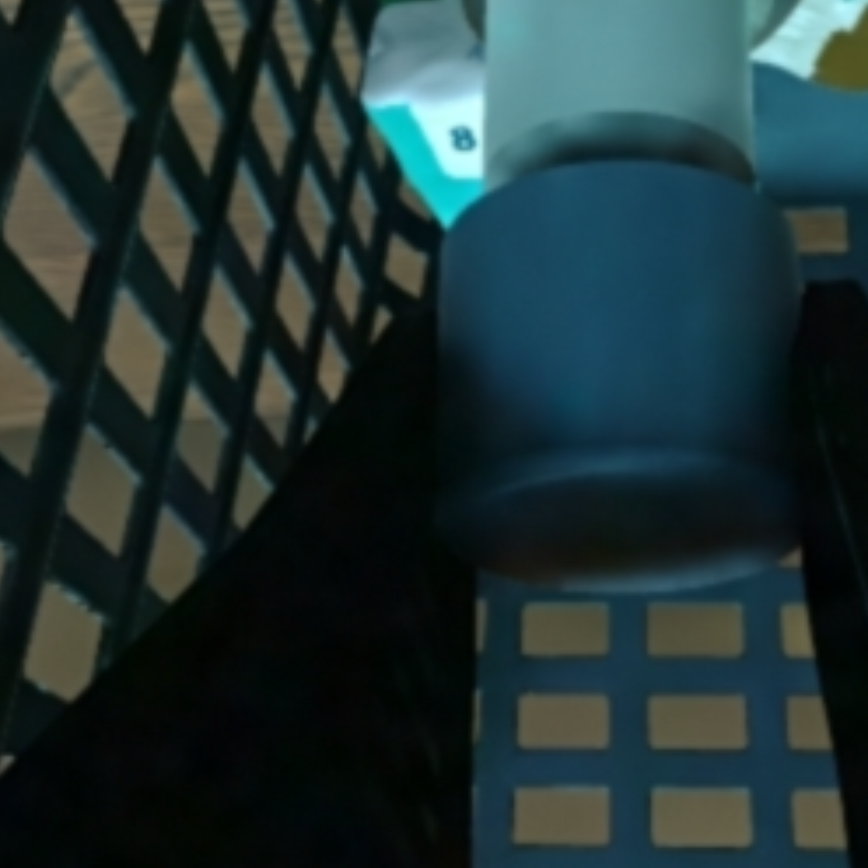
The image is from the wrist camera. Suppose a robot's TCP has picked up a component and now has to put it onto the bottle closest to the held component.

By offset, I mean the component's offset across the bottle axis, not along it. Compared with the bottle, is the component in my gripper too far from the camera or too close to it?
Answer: It's too close to the camera.
